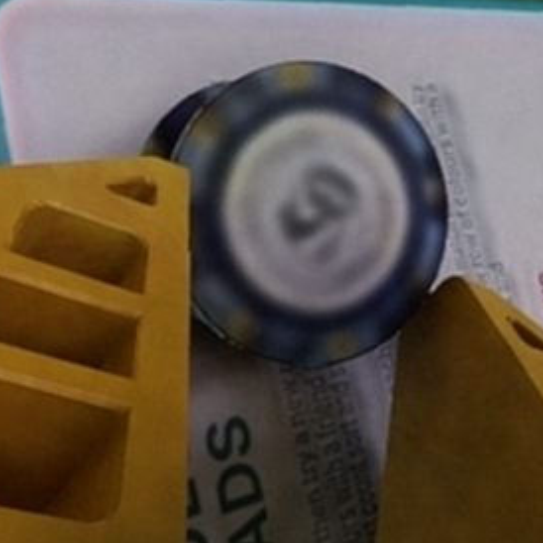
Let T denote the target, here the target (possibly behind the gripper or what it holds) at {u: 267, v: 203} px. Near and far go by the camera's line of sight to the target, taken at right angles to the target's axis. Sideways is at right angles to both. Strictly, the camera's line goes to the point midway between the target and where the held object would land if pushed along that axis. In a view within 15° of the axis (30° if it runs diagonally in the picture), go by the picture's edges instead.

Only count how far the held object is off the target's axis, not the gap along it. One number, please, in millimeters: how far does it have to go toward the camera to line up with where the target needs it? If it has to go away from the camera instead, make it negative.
-3.4 mm
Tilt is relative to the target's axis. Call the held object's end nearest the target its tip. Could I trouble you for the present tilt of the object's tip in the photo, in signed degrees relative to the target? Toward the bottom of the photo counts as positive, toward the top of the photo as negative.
-6.3°
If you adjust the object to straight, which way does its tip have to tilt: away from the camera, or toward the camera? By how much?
Toward the camera, 12.5 degrees
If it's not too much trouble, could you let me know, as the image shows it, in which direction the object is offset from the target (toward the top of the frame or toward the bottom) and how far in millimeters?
Toward the bottom of the frame, 3.7 mm
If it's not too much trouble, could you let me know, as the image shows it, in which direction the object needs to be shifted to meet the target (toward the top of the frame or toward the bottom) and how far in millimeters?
Toward the top of the frame, 3.7 mm
